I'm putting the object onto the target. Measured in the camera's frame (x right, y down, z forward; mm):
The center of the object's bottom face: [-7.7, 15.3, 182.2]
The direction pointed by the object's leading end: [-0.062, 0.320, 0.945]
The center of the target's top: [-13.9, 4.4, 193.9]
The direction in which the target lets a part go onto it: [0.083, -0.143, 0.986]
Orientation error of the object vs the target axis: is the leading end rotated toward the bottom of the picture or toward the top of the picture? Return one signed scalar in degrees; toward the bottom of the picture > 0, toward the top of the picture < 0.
27
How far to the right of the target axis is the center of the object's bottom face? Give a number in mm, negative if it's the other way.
7.3
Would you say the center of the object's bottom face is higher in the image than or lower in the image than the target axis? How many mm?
9.1 mm lower
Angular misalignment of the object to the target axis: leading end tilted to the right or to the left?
Left
